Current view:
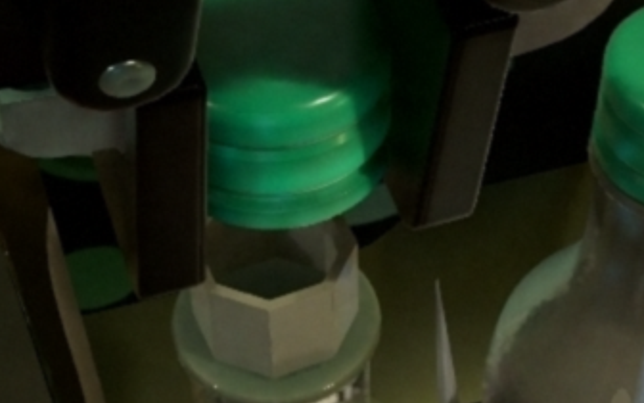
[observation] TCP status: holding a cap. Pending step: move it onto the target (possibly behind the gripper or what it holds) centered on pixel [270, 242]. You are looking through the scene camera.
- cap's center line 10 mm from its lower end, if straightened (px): (272, 78)
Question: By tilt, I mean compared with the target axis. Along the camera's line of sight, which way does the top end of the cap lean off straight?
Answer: Away from the camera
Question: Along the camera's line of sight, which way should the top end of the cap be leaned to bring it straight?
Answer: Toward the camera
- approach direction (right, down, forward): [-0.02, 0.64, 0.76]
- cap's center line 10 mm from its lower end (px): (271, 76)
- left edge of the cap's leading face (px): (156, 151)
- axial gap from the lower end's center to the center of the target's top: 21 mm
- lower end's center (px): (275, 144)
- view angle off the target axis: 41°
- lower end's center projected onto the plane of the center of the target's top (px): (282, 268)
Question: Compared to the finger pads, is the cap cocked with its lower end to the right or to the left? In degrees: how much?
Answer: 1° right
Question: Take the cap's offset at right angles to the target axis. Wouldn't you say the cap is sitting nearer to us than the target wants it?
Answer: Yes
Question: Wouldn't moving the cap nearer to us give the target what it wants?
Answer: No
